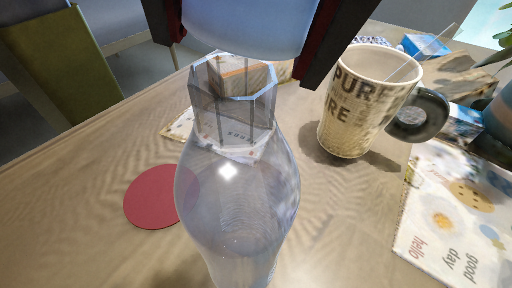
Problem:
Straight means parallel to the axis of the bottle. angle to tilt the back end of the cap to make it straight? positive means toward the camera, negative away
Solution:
+6°
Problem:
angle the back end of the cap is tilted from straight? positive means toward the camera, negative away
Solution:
-6°
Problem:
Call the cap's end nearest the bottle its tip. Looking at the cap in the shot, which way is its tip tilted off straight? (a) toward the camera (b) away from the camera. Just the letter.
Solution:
a
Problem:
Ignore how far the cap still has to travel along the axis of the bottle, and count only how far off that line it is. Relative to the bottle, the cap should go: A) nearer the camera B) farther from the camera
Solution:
A
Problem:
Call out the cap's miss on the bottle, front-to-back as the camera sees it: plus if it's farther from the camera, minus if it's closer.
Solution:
+3.5 mm
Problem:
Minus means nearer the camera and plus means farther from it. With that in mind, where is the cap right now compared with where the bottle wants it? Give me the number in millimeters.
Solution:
+3.5 mm
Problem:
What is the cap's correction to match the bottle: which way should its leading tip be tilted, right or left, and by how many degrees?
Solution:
Right, 13 degrees
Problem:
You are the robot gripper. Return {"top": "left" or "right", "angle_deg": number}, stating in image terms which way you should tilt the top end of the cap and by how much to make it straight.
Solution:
{"top": "left", "angle_deg": 13}
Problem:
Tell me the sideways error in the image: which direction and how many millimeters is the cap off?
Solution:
Right, 3.4 mm
